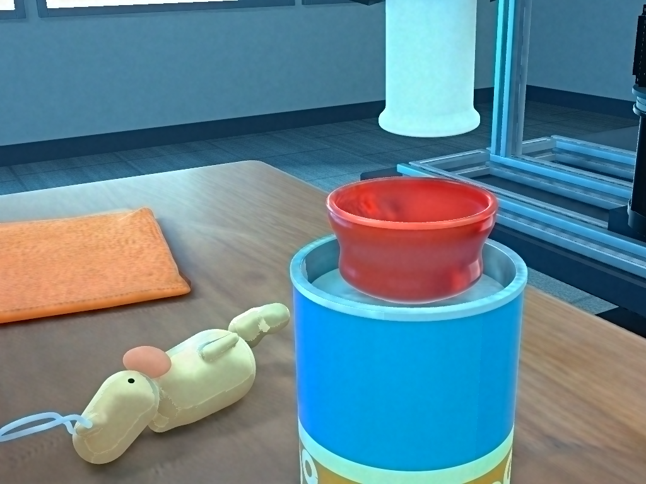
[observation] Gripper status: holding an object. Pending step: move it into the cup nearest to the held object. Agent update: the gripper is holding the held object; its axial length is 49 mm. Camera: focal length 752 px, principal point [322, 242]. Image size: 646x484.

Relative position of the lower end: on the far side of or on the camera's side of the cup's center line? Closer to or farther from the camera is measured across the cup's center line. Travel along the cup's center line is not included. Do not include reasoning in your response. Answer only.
far side
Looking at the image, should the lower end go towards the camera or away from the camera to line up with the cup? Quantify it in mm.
towards, 19 mm
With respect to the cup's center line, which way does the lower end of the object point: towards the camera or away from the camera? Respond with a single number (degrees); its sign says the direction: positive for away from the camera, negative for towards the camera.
4.5
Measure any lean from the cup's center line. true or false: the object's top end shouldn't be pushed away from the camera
false
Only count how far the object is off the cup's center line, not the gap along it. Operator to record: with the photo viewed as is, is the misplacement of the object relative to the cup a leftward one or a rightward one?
Rightward
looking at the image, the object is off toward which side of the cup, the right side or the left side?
the right side
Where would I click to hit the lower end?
[428, 123]
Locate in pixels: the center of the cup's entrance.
[411, 197]
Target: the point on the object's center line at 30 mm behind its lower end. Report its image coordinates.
[430, 17]
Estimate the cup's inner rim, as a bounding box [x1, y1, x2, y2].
[334, 177, 490, 221]
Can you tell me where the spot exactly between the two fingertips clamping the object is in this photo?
[435, 7]
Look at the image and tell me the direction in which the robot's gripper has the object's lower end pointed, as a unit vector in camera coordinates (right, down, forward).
[0.04, 0.91, 0.41]
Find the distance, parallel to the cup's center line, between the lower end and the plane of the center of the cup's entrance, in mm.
17 mm
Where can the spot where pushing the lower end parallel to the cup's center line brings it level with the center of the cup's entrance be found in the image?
[427, 179]
